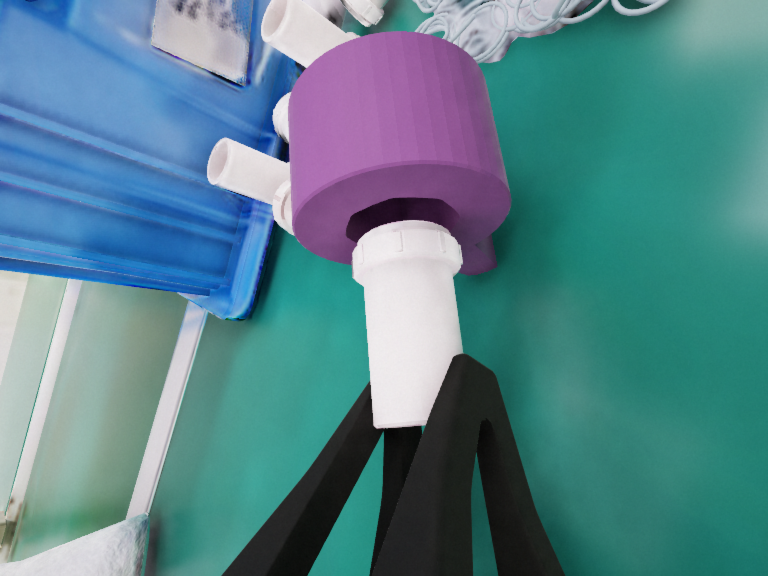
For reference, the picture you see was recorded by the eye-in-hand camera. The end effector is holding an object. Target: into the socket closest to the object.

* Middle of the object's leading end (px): [403, 240]
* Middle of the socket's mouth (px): [401, 226]
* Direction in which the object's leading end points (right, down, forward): [-0.08, -0.95, 0.31]
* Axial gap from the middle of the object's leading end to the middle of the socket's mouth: 1.9 mm
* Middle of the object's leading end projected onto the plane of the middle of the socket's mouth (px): [403, 234]
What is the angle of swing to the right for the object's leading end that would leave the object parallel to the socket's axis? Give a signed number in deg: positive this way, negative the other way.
-1
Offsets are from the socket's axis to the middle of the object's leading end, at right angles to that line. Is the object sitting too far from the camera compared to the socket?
Yes
